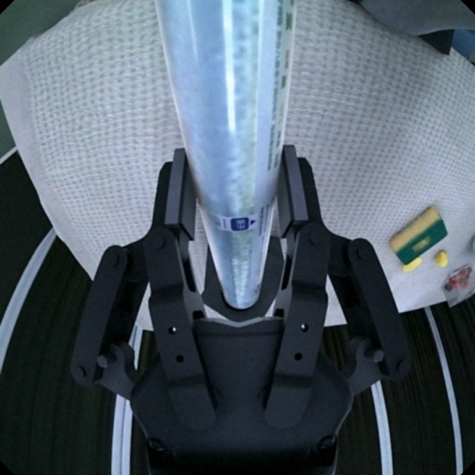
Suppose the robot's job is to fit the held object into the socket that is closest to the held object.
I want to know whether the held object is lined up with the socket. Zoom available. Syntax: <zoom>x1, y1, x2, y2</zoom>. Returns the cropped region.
<zoom>170, 210, 310, 350</zoom>
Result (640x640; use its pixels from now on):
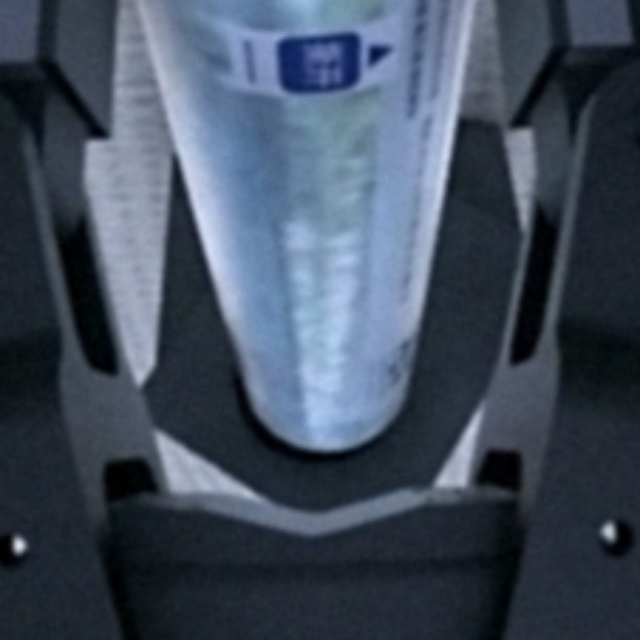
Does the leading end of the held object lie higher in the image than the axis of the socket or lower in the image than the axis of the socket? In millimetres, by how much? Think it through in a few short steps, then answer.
Leading end at (326, 373), socket at (316, 376)
Gap along the axis ≈ 3.5 mm
Pushed straight in, it lands at (326, 376)
Its miss has a component of 0.4 px toward the top of the picture
Scale that way ≈ 4.19 px/mm
Offset = 0.4 / 4.19 = 0.1 mm
Answer: 0.1 mm higher
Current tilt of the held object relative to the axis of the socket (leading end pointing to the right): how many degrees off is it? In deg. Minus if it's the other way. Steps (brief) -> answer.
Leading end at (326, 373)
50 mm back along its center line: (322, 289)
If it were straight, that would be at (329, 329)
The difference has a component of 7.2 px to the left
At about 5.41 px/mm, that's 7.2 / 5.41 = 1.3 mm
Its back end leans asin(1.3 / 50) = 1° that way, so its leading end points to the right
Answer: 1
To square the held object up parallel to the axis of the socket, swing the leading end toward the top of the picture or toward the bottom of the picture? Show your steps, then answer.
Leading end at (326, 373)
50 mm back along its center line: (322, 289)
If it were straight, that would be at (329, 329)
The difference has a component of 41.1 px toward the top of the picture
At about 5.25 px/mm, that's 41.1 / 5.25 = 7.8 mm
Its back end leans asin(7.8 / 50) = 9° that way, so its leading end points toward the bottom of the picture
Answer: up
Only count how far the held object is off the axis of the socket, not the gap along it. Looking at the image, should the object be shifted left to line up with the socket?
Yes
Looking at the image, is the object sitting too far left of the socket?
No
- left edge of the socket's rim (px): (229, 376)
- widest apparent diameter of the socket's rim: 174 px
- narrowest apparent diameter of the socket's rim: 169 px
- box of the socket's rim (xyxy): [230, 292, 403, 462]
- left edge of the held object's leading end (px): (245, 374)
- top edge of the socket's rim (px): (316, 292)
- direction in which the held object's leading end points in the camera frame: [0.03, 0.53, 0.85]
